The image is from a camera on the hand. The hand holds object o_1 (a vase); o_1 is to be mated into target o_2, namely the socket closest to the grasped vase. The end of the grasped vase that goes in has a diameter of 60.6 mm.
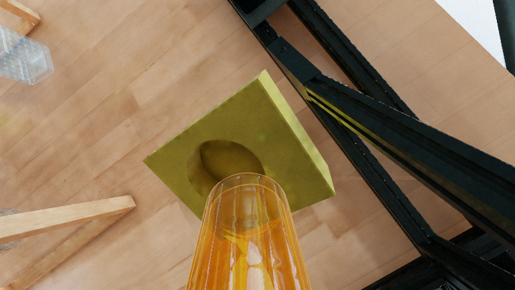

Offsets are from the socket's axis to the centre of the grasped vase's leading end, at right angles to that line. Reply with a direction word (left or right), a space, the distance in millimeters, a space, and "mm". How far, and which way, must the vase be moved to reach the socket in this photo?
left 23.1 mm
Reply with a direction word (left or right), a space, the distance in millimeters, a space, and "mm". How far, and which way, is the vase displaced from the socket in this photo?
right 23.1 mm
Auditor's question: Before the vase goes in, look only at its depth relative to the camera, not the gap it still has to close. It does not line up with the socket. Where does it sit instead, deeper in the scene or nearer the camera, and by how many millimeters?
Deeper in the scene, 12.6 mm
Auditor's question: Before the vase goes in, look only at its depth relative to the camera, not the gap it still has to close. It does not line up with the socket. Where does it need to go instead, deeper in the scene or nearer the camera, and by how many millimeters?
Nearer the camera, 12.6 mm
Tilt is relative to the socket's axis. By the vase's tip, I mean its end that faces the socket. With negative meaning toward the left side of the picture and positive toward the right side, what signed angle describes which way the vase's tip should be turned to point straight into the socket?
+11°
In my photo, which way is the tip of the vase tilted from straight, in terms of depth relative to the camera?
Away from the camera
